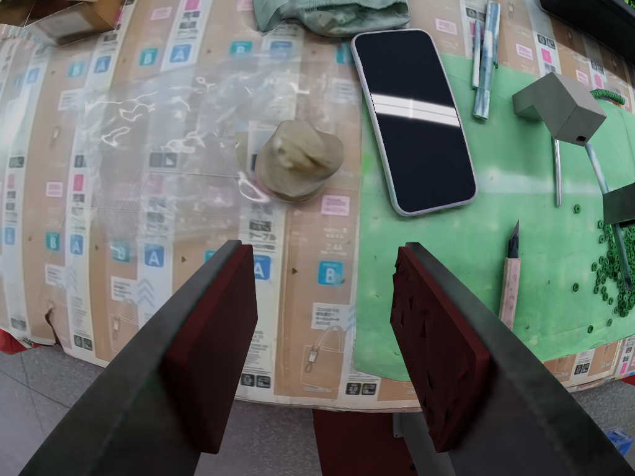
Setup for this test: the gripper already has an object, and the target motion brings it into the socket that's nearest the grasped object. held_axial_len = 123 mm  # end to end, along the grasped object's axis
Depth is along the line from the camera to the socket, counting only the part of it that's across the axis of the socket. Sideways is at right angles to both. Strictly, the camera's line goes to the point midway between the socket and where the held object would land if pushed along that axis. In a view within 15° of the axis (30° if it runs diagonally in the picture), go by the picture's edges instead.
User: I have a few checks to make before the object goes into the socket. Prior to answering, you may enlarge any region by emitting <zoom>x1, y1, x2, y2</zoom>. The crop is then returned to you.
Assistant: <zoom>530, 100, 630, 200</zoom>
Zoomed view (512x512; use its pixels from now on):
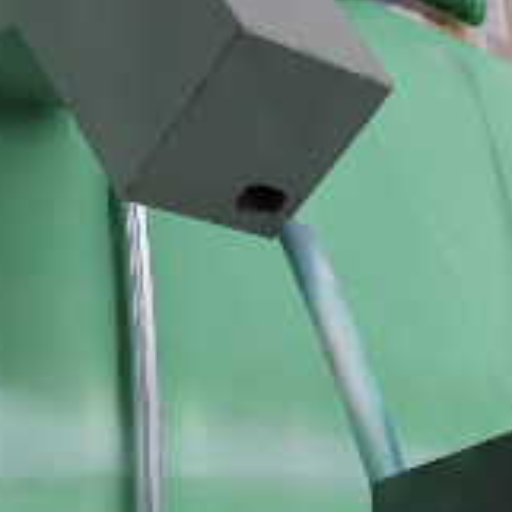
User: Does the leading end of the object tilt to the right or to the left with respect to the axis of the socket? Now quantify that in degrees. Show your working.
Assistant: Leading end at (294, 228)
30 mm back along its center line: (352, 376)
If it were straight, that would be at (373, 374)
The difference has a component of 19.3 px to the left
At about 5.71 px/mm, that's 19.3 / 5.71 = 3.4 mm
Its rear end leans asin(3.4 / 30) = 7° that way, so its leading end points to the right
Final answer: Right, 7 degrees
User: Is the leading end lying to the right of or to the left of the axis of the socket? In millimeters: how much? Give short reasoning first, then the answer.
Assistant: Leading end at (294, 228), socket at (261, 201)
Gap along the axis ≈ 6.2 mm
Pushed straight in, it lands at (278, 201)
Its miss has a component of 14.8 px to the right
Scale that way ≈ 5.34 px/mm
Offset = 14.8 / 5.34 = 2.8 mm
Final answer: Right, 2.8 mm
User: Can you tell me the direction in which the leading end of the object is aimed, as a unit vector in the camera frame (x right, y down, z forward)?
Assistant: [0.14, -0.90, 0.41]
